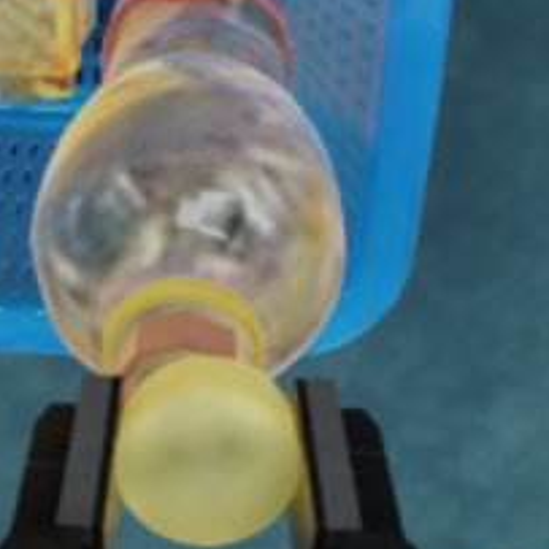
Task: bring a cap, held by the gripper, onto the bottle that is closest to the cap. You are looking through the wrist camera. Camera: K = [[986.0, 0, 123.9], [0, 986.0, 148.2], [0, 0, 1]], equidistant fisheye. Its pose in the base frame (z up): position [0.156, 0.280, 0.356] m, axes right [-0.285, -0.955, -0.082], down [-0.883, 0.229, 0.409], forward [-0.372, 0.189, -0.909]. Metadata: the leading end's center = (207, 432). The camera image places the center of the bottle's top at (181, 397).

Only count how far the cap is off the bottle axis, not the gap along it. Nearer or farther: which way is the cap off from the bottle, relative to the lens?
Farther
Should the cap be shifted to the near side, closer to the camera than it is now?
Yes
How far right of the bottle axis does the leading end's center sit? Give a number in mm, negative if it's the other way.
5
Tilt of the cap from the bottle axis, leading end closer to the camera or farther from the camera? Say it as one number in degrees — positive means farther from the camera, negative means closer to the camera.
14
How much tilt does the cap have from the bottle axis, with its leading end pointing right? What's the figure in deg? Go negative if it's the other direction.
0
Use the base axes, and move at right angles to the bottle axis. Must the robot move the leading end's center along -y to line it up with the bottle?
No
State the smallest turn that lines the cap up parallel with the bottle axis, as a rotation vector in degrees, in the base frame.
[-4, -13, 0]
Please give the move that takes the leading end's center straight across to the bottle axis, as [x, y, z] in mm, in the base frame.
[3.3, 4.0, 0.0]
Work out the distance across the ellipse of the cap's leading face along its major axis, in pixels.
174
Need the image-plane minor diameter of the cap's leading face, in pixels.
152
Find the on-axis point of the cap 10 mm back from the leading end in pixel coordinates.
(207, 460)
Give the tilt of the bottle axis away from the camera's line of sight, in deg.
39
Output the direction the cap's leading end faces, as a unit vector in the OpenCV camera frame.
[0.08, -0.18, 0.98]
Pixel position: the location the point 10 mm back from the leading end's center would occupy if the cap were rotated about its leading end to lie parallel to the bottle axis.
(206, 472)
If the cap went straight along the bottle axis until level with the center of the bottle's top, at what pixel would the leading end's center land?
(208, 407)
